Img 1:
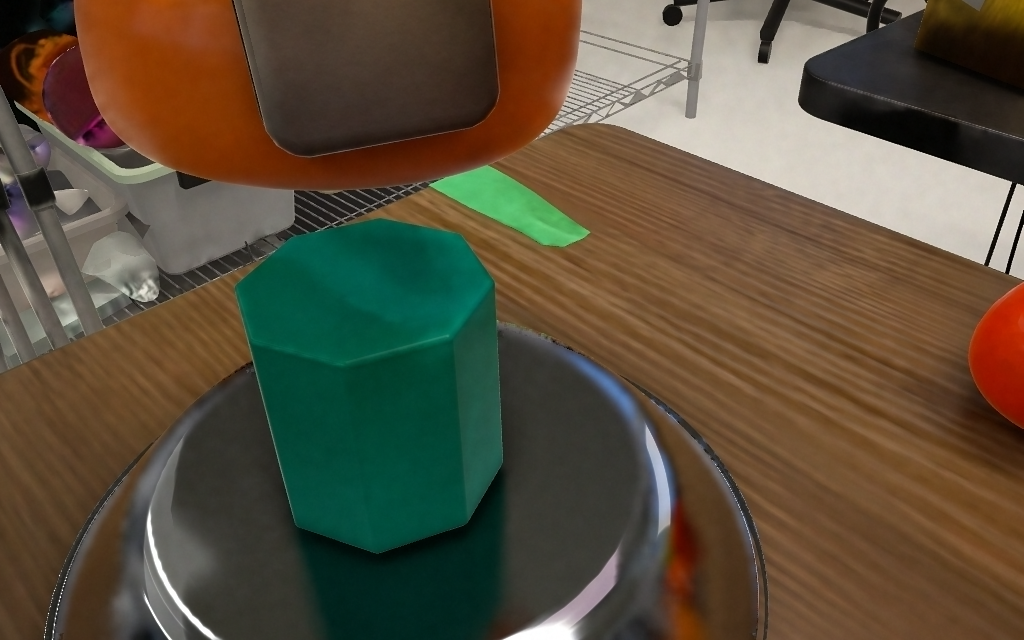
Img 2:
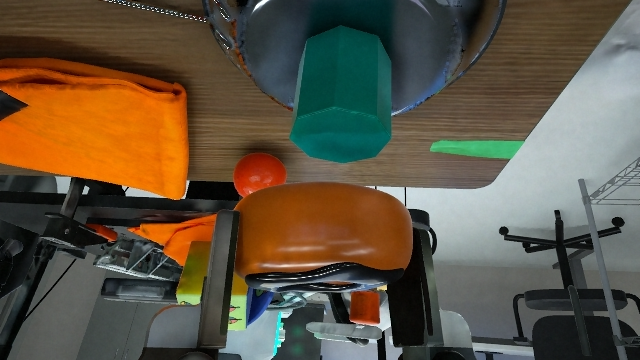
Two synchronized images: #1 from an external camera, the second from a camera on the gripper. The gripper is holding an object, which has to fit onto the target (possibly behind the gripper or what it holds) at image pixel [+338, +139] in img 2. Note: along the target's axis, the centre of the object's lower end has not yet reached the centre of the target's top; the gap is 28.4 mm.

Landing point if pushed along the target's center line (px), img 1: [375, 296]
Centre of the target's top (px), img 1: [364, 282]
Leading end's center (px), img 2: [321, 205]
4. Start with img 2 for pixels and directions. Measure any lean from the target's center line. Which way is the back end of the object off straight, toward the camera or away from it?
Away from the camera, by 4.0°.
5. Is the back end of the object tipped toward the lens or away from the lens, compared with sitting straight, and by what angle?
Away from the lens, 4.0°
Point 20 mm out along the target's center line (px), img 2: [335, 185]
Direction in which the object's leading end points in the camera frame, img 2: [0.02, -0.93, 0.37]
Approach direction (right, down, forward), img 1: [0.03, 0.80, 0.59]
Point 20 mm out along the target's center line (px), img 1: [346, 163]
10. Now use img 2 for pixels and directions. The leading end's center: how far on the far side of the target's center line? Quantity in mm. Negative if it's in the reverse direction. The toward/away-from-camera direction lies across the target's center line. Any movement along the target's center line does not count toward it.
-0.5
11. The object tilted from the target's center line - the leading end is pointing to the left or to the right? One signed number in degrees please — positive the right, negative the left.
-3.5
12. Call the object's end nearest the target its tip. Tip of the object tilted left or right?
Left
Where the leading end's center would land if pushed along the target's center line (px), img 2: [327, 137]
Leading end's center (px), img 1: [350, 118]
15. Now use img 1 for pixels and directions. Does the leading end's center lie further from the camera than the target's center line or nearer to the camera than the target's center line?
Nearer
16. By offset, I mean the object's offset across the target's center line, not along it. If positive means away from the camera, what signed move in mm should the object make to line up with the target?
+4.3 mm
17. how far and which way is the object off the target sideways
1.4 mm right
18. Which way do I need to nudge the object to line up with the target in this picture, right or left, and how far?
Left, 1.4 mm
